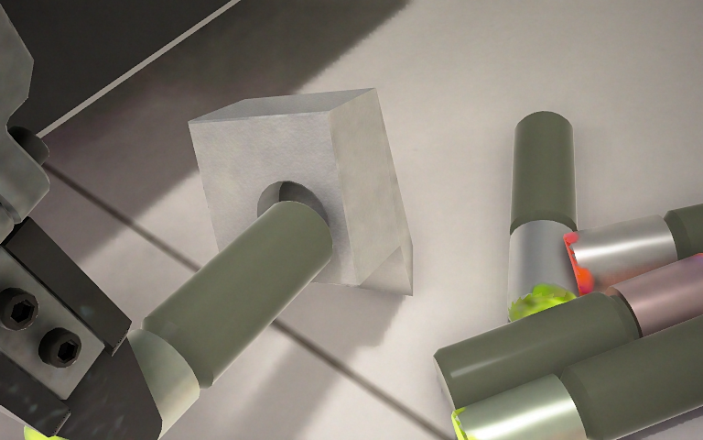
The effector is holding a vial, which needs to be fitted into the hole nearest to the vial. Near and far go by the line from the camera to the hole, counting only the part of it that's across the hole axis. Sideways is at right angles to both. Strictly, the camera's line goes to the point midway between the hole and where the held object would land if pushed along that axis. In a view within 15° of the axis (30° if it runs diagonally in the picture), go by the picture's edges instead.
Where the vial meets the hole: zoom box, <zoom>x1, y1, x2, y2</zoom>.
<zoom>100, 110, 430, 440</zoom>
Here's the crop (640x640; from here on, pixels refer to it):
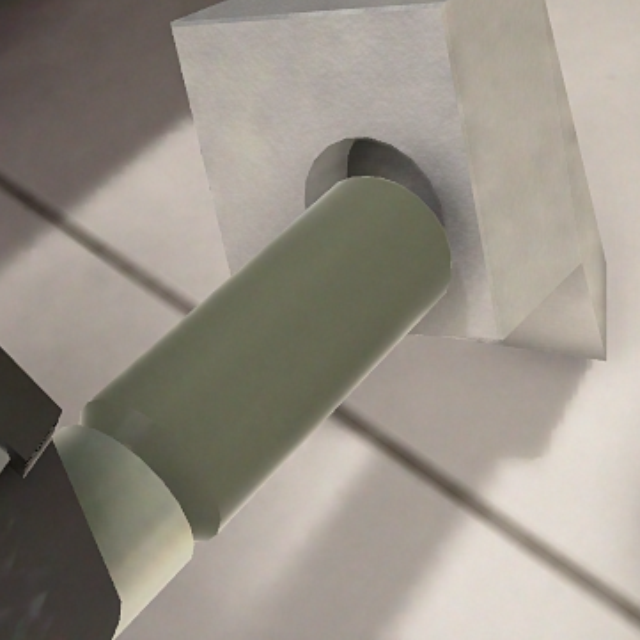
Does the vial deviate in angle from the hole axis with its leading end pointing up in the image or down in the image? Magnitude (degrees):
Up, 6°
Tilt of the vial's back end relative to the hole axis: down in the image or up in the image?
Down
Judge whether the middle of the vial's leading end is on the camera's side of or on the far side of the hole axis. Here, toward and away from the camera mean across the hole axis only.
Camera's side
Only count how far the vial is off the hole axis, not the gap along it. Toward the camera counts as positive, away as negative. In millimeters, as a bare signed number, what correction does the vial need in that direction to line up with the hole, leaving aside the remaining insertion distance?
-4
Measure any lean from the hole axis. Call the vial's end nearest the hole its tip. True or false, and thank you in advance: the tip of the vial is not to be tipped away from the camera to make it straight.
False
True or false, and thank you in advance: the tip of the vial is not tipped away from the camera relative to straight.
True
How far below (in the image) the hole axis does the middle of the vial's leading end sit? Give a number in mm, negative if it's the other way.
4
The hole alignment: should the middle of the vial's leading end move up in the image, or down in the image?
Up
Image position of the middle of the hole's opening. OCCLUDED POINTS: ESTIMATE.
[373, 214]
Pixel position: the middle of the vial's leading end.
[395, 234]
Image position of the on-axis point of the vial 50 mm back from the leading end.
[128, 492]
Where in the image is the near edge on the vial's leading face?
[436, 208]
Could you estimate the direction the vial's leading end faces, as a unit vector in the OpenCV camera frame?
[0.53, -0.54, 0.66]
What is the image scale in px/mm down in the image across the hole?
7.5
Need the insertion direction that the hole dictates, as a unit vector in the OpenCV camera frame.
[0.44, -0.36, 0.82]
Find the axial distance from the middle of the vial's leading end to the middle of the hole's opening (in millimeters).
4 mm
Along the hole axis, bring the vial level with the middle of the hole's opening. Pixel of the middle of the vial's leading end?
[408, 224]
